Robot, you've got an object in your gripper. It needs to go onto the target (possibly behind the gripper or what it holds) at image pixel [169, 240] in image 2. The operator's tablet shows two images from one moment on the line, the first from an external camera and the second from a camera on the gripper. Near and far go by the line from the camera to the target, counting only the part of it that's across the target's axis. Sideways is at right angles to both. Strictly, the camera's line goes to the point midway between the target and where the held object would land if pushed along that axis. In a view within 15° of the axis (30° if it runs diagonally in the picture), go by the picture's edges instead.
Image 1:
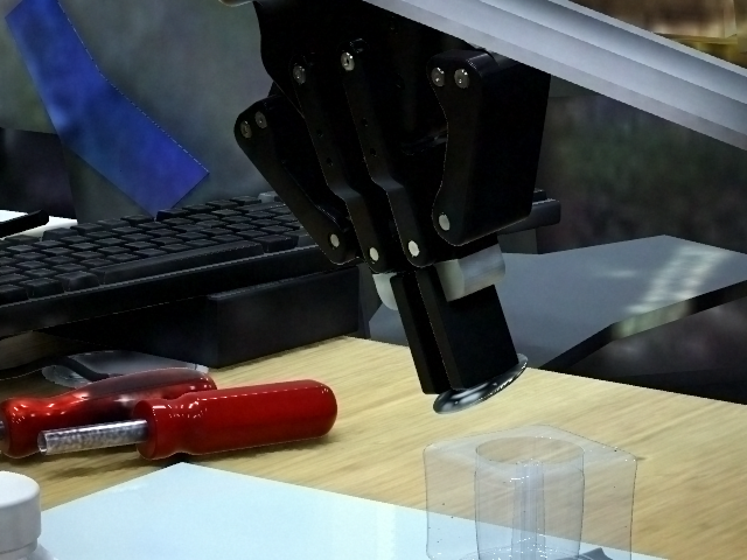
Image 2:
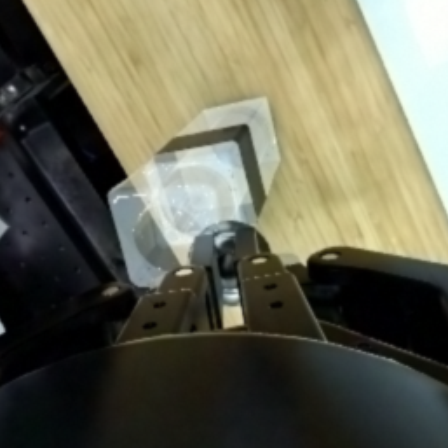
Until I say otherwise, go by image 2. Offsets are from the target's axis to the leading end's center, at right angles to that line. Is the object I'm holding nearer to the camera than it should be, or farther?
It's nearer than it should be.
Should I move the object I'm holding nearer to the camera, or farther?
I should move it farther.
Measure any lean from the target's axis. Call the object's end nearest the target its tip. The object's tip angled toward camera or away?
away
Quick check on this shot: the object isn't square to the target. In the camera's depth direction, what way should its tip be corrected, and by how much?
Toward the camera, 28.7°
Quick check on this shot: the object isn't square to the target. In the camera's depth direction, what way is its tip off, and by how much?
Away from the camera, 28.7°
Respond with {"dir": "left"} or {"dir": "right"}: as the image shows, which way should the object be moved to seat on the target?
{"dir": "left"}
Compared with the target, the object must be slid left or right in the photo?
Left
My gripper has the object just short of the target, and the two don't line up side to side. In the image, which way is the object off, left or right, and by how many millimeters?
Right, 25.1 mm
